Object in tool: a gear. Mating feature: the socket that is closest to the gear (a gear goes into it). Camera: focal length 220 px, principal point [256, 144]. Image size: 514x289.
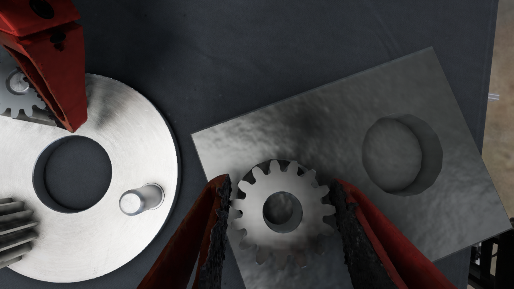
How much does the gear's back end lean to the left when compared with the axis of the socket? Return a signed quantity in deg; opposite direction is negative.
3

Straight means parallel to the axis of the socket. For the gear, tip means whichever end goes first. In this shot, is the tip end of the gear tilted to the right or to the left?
It's tilted to the right.

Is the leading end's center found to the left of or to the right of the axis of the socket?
Left

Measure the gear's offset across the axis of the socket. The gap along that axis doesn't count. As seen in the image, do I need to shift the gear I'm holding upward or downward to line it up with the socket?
upward

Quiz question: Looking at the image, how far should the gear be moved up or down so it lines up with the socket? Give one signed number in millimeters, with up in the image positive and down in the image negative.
+2.0 mm

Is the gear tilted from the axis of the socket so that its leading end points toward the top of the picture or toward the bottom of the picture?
Down

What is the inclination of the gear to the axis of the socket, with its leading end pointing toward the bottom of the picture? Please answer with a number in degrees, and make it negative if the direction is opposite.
9

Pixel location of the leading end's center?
[277, 208]

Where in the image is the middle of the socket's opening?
[279, 202]

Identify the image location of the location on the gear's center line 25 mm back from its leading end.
[282, 211]

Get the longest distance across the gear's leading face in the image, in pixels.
88 px

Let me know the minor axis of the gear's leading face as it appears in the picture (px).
83 px

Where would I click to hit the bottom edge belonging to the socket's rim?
[279, 247]

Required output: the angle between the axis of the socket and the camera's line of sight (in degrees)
12°

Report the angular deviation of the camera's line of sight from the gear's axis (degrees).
5°

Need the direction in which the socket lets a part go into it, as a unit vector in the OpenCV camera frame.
[-0.04, 0.08, 1.00]
